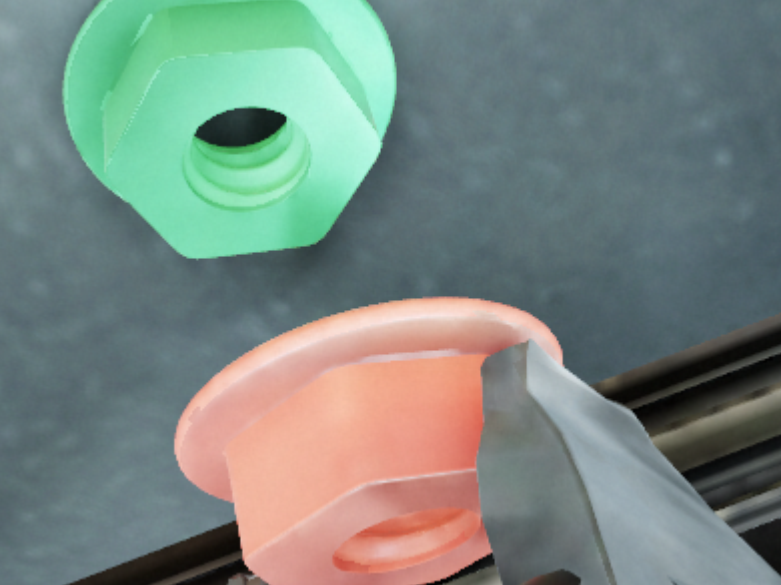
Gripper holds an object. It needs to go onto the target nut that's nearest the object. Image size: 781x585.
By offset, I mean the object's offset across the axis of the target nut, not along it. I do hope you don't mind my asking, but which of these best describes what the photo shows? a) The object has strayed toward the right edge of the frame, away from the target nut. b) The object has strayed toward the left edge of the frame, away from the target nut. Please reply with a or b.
a
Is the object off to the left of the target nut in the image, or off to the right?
It's off to the right.
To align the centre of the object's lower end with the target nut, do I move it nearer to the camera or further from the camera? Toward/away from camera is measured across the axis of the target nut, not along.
Nearer
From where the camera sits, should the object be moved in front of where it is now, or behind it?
in front
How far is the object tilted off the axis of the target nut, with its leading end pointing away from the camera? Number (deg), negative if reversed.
-16
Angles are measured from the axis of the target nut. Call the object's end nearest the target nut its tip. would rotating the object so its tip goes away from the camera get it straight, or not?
yes
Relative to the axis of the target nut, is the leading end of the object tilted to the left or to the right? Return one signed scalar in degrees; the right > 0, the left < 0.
0
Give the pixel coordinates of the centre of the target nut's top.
[247, 162]
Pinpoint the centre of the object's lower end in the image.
[372, 402]
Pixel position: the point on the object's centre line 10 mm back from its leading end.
[399, 509]
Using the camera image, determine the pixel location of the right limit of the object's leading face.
[557, 354]
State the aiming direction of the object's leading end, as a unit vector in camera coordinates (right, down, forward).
[-0.26, -0.77, 0.58]
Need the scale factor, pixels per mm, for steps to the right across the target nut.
10.4
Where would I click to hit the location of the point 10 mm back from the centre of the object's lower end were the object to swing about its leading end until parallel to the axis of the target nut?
[395, 493]
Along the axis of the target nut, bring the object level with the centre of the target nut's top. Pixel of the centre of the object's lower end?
[329, 237]
